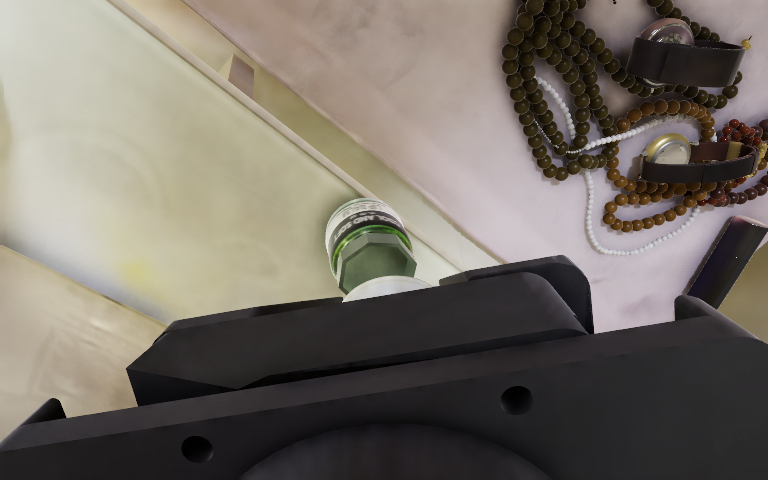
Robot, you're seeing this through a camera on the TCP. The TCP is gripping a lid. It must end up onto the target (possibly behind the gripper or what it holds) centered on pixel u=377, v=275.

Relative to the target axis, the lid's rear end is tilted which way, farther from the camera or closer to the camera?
Farther

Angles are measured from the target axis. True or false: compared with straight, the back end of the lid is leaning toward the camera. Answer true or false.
false

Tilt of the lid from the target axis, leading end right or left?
Right

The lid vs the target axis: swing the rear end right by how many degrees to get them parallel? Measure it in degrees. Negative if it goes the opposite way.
10
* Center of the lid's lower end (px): x=392, y=315
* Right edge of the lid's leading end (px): x=446, y=303
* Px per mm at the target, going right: 3.0
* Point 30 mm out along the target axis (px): x=397, y=334
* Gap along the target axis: 22 mm
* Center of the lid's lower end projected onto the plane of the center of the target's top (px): x=378, y=274
